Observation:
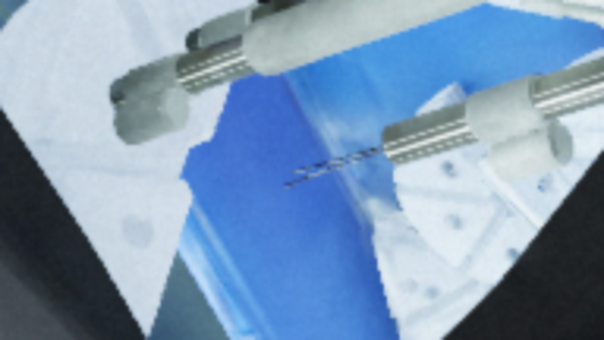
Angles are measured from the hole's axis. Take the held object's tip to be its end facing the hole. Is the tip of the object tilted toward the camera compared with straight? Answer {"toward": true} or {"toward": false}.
{"toward": true}
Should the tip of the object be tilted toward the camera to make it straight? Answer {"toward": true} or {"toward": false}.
{"toward": false}
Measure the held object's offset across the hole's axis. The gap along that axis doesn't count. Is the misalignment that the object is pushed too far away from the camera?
Yes
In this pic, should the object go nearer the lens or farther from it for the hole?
Nearer
